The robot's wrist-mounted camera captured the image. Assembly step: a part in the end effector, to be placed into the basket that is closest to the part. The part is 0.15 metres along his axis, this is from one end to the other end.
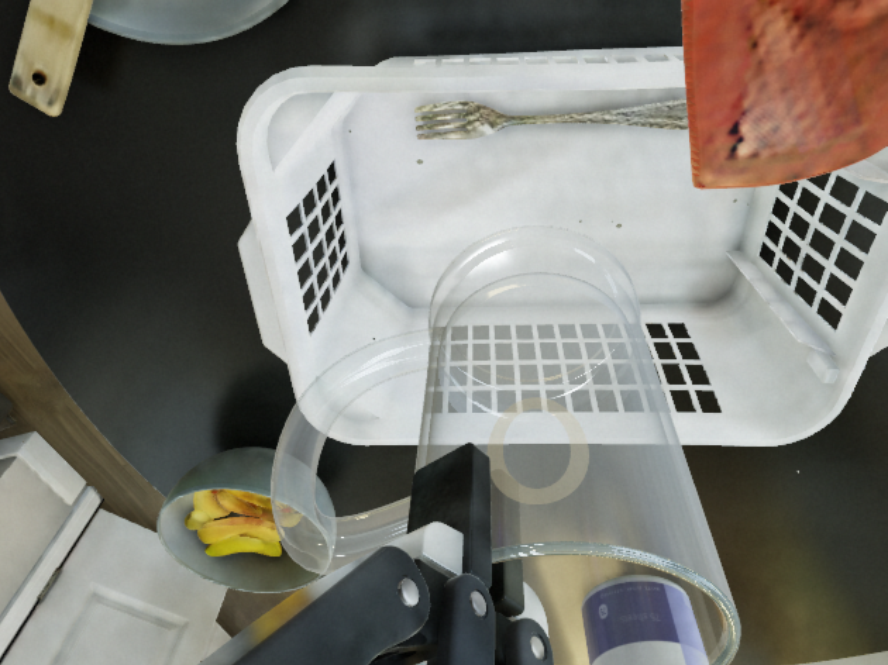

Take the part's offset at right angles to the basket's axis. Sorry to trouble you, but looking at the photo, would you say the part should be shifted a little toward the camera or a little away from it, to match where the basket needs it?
toward
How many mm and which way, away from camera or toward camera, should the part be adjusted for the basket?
4.8 mm toward the camera.
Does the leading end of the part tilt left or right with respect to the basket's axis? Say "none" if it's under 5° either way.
none
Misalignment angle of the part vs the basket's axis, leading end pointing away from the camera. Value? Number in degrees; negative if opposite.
-1
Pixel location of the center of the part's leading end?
(530, 315)
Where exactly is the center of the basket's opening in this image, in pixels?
(576, 294)
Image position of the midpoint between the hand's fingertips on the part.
(464, 477)
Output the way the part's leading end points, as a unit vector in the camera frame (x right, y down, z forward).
[0.07, -0.60, 0.80]
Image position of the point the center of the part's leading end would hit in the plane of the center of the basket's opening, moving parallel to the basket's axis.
(530, 312)
